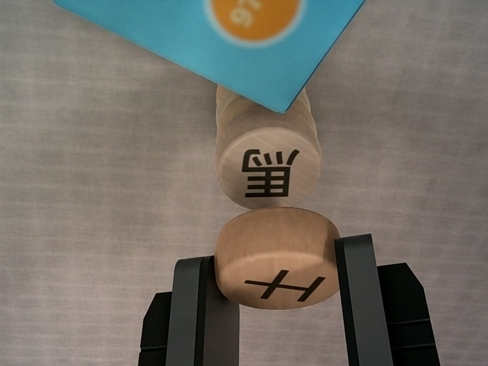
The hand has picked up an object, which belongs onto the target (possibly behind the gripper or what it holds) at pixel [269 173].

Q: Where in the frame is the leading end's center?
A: (278, 237)
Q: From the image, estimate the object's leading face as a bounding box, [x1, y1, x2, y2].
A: [217, 203, 339, 266]
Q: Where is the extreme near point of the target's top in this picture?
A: (263, 128)
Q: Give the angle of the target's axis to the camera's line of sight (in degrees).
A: 37
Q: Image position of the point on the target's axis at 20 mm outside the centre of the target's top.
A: (278, 232)
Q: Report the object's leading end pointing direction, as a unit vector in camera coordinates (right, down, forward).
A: [0.00, -0.81, 0.59]
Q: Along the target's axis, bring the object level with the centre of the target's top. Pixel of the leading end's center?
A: (269, 173)
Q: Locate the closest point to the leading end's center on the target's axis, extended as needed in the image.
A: (278, 238)
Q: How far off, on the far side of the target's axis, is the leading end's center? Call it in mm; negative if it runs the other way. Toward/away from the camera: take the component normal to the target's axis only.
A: -0.1
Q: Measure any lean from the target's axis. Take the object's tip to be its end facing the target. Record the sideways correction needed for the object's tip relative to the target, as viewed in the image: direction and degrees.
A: Left, 5°
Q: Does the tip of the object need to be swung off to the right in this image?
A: No.
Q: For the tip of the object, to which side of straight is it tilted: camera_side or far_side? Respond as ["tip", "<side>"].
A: ["tip", "camera_side"]
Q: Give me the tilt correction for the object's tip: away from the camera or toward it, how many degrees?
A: Away from the camera, 16°
